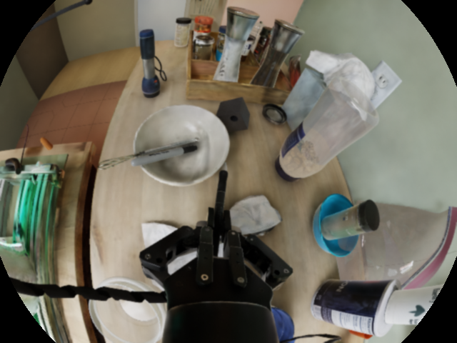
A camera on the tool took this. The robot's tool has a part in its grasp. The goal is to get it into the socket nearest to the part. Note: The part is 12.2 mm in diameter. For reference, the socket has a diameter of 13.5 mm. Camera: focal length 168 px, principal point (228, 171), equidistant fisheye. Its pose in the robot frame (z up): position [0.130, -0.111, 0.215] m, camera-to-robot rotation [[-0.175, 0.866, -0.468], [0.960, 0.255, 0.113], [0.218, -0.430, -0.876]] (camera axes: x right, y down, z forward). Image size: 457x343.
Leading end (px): (225, 162)
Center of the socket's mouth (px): (234, 118)
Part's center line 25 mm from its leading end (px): (223, 178)
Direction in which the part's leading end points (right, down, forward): [0.11, -0.87, 0.47]
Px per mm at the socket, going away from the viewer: 0.4
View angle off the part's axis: 59°
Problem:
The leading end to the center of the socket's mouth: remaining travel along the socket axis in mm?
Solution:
Unclear at this size: probably 84 to 115 mm. A closer look would settle it.
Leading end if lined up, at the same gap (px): (223, 163)
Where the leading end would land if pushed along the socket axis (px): (235, 117)
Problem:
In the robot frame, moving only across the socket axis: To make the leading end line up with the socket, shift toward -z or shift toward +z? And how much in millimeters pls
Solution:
Hard to tell from this view: probably between 13.0 mm -z and 2.0 mm -z. A closer look or another angle would help.
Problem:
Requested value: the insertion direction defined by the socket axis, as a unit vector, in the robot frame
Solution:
[-1.00, 0.00, 0.00]
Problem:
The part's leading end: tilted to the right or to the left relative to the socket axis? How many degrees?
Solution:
4° left
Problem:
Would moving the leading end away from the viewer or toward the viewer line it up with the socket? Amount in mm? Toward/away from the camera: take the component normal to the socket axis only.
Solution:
Unclear from this view: somewhere between 0.0 mm and 11.0 mm away. I'd look again from closer, or from another side.
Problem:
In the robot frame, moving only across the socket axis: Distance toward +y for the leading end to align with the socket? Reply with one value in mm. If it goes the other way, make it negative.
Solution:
-1.0
